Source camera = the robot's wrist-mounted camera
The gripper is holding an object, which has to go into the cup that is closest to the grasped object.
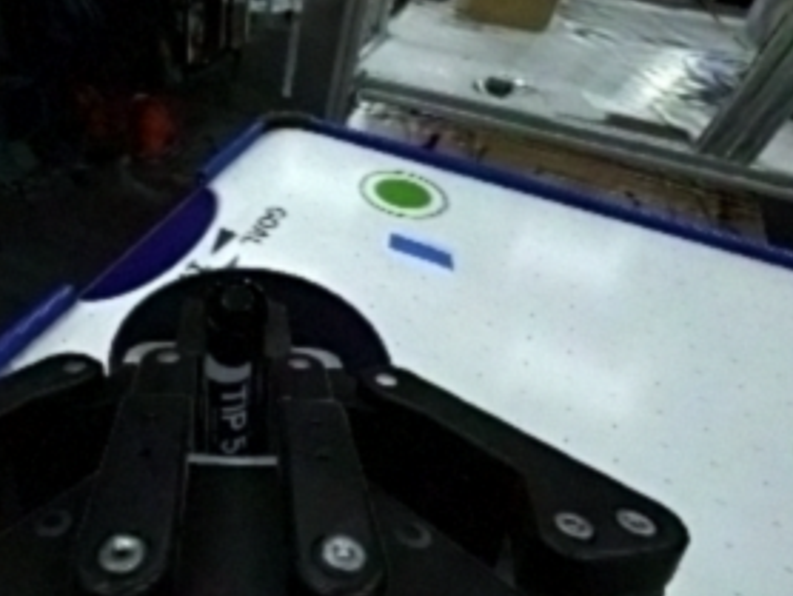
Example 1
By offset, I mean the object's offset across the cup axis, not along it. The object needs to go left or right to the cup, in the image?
Right

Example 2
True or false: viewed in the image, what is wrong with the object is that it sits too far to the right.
False

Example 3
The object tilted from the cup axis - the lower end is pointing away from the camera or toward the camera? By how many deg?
away, 18°

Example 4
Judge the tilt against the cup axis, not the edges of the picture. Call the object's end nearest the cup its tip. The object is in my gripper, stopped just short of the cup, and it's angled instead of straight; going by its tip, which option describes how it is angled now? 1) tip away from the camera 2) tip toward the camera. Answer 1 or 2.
1
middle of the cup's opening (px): (253,355)
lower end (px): (232,344)
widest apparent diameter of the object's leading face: 53 px
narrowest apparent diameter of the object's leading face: 47 px
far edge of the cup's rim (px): (261,270)
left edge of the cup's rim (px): (117,339)
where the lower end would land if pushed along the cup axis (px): (231,354)
